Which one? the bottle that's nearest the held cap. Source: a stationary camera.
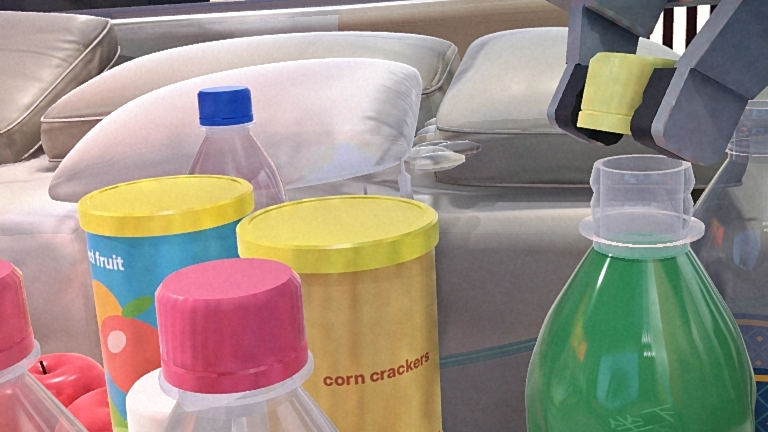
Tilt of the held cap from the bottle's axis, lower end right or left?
Left
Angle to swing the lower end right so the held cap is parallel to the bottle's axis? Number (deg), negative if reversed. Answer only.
9
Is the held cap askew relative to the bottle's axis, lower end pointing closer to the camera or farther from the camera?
Closer
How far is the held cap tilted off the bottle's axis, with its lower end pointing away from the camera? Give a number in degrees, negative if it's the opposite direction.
-10
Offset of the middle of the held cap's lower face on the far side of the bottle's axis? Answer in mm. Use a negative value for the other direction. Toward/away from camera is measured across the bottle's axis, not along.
-7.6
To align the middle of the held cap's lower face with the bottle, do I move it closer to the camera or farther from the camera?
Farther
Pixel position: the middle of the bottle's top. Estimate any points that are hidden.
(642, 163)
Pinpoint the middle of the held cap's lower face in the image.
(637, 135)
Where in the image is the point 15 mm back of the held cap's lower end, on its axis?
(647, 77)
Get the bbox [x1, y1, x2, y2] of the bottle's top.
[593, 154, 691, 173]
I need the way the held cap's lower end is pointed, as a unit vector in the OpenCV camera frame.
[-0.15, 0.98, 0.13]
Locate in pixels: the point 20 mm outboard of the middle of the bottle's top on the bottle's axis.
(643, 88)
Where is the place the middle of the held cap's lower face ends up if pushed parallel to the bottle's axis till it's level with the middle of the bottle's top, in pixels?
(636, 169)
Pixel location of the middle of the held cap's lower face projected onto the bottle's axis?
(642, 130)
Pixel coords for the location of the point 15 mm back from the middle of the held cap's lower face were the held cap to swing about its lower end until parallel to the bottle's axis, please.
(638, 77)
